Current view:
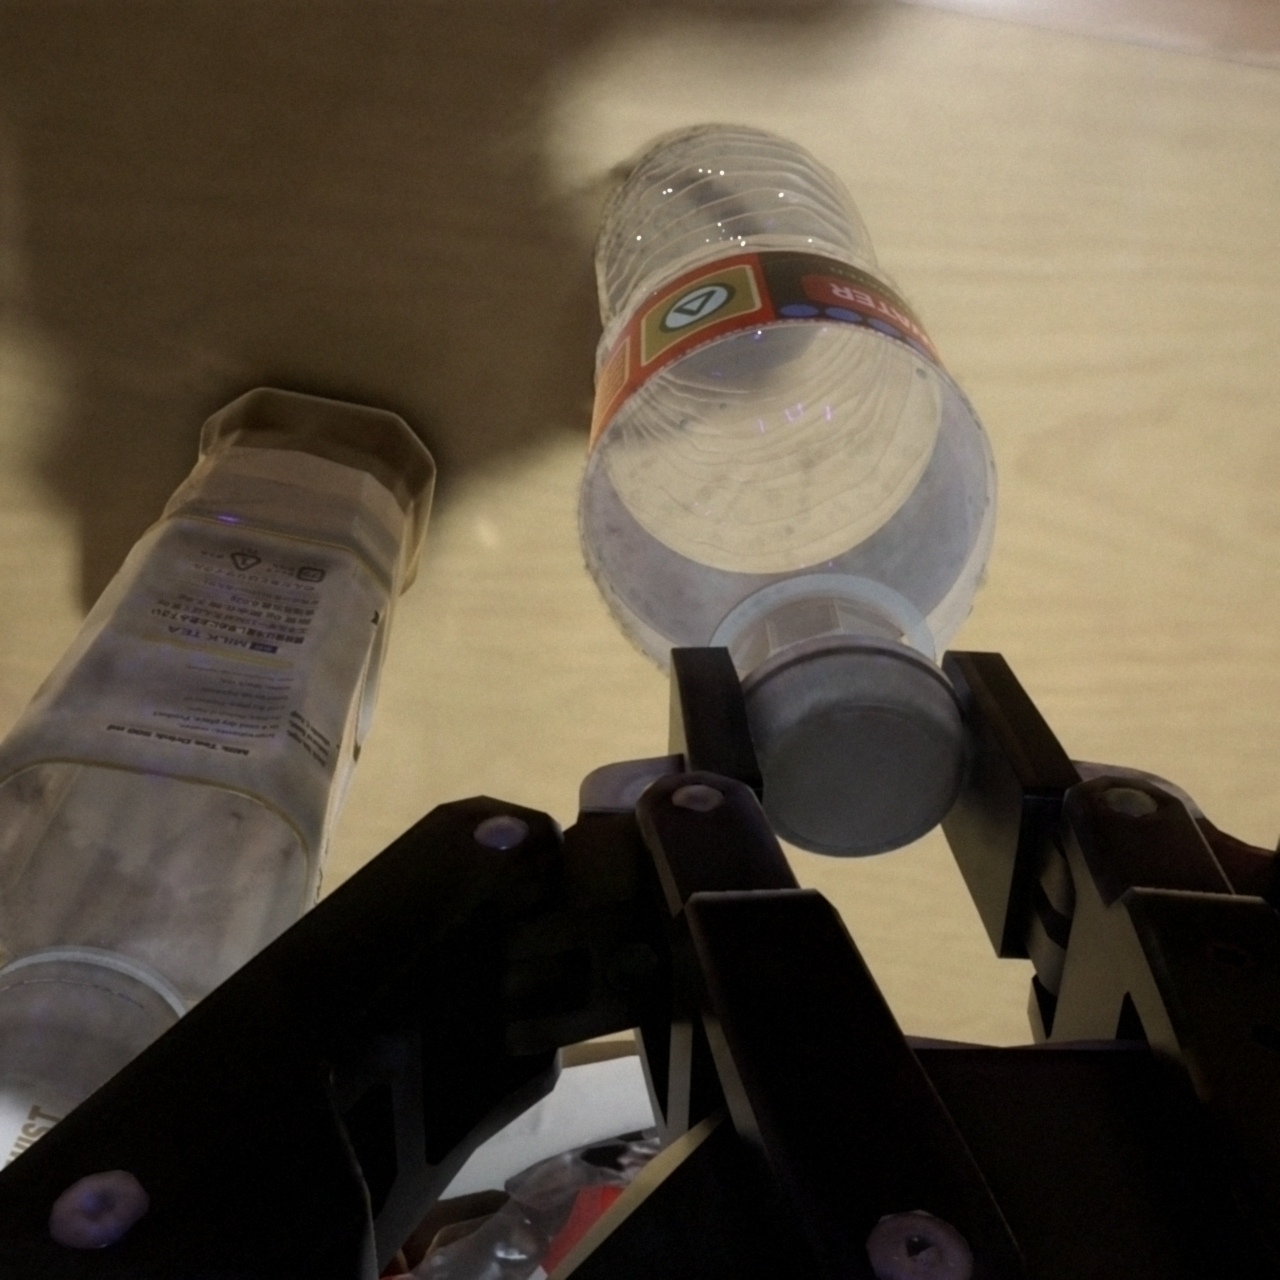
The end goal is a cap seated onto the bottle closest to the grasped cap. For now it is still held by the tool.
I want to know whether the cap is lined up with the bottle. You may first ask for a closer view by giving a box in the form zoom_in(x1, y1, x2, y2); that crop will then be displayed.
zoom_in(650, 570, 1000, 920)
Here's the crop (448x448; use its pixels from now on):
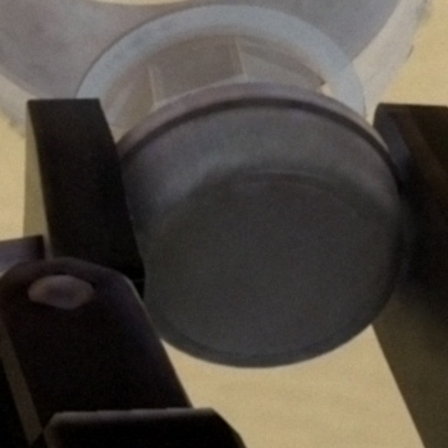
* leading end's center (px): (242, 201)
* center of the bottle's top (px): (233, 174)
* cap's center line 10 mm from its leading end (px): (258, 263)
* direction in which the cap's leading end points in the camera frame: [-0.01, -0.52, 0.85]
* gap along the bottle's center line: 7.5 mm
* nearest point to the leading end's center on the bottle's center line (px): (243, 219)
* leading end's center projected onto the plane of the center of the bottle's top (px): (232, 156)
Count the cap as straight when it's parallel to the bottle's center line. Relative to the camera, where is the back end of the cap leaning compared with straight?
Toward the camera
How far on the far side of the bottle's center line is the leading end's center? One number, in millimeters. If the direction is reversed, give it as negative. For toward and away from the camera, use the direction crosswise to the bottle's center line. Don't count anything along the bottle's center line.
-2.2
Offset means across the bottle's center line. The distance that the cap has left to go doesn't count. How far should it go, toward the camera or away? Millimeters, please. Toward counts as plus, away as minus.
-2.2 mm
